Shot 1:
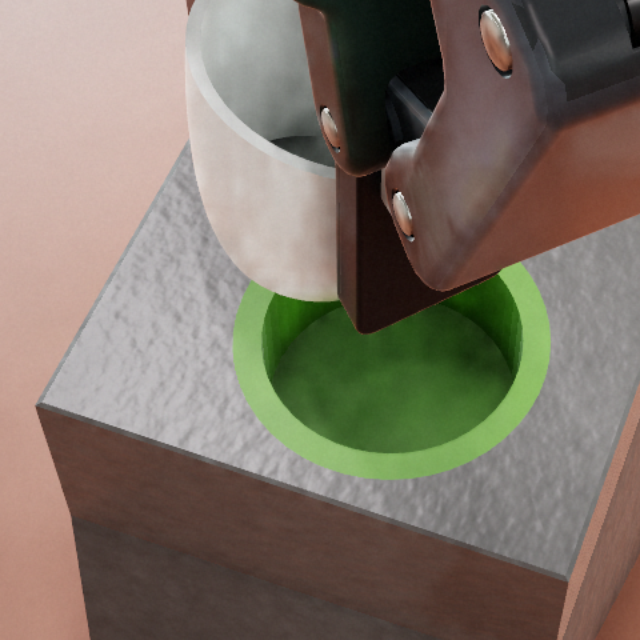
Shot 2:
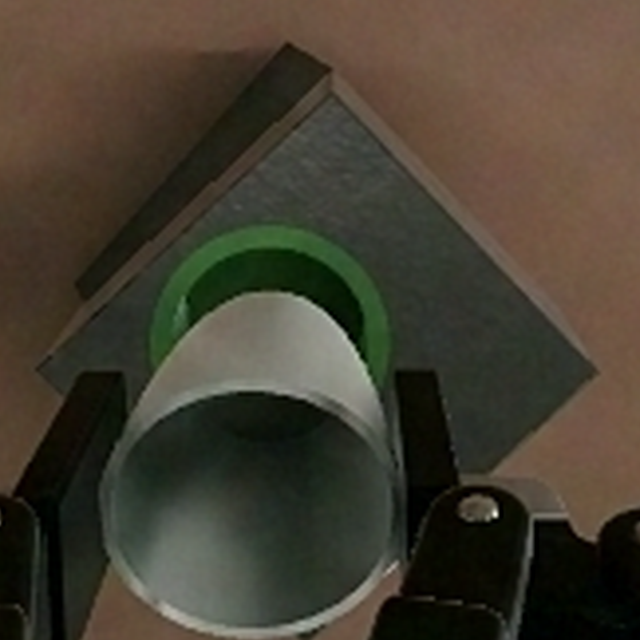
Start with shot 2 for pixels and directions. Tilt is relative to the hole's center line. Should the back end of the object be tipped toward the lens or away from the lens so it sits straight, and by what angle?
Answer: Toward the lens, 12°
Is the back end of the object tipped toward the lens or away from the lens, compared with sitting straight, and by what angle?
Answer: Away from the lens, 12°
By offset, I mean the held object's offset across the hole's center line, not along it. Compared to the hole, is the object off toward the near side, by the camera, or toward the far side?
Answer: Toward the near side, 12 mm.
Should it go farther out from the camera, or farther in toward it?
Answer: Farther out from the camera, 12 mm.
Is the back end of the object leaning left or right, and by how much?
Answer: Right, 2°
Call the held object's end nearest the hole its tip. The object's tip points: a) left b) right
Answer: a
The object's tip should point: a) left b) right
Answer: b
